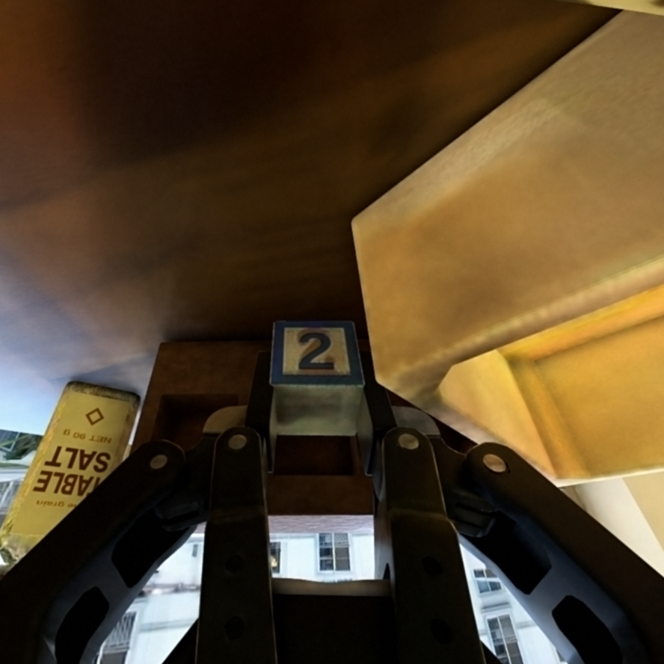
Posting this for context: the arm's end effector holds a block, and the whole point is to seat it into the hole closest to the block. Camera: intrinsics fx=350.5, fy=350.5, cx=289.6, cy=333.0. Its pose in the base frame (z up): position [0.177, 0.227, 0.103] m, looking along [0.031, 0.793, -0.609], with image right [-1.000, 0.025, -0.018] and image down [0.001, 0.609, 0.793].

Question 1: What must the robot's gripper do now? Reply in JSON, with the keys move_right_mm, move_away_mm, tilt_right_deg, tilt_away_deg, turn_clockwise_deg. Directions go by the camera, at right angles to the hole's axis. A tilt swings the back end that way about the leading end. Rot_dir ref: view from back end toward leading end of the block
{"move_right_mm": 0.5, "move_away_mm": -8.1, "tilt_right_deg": 1, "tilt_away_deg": -9, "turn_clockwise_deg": -1}
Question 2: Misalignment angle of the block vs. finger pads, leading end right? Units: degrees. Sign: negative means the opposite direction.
0.0
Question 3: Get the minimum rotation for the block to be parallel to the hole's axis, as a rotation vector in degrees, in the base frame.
[-9, 0, 0]
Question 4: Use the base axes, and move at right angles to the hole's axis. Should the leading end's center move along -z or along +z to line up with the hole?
+z
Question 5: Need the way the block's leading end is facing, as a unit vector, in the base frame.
[0.00, 0.99, 0.16]
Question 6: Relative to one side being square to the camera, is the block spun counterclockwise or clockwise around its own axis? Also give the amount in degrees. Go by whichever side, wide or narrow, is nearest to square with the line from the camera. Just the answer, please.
4.3 degrees counterclockwise
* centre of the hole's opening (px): [313, 430]
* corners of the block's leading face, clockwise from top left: [278, 372], [347, 371], [356, 436], [274, 436]
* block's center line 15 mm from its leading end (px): [315, 377]
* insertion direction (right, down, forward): [0.03, 0.61, 0.79]
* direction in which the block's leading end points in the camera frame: [0.02, 0.73, 0.69]
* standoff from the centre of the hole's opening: 9.6 mm
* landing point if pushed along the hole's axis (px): [313, 412]
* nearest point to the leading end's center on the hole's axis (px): [313, 421]
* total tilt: 9.0 degrees
